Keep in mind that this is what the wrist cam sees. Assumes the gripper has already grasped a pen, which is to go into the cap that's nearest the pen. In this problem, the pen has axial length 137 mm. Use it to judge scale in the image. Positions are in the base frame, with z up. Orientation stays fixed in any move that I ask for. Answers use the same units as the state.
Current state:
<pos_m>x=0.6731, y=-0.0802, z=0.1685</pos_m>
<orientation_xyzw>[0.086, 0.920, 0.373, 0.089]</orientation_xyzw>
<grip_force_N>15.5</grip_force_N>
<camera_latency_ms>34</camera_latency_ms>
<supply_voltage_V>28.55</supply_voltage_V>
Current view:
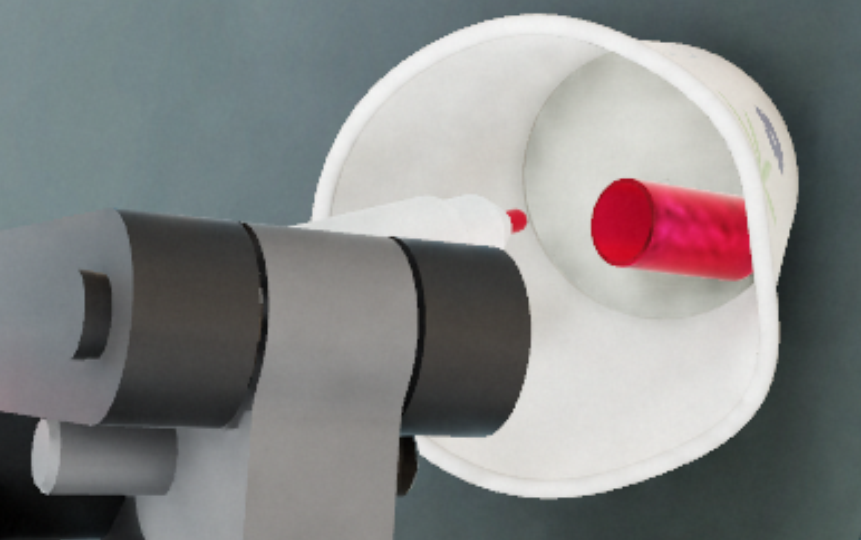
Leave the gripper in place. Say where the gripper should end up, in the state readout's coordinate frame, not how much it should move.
x=0.6731, y=-0.0802, z=0.1685
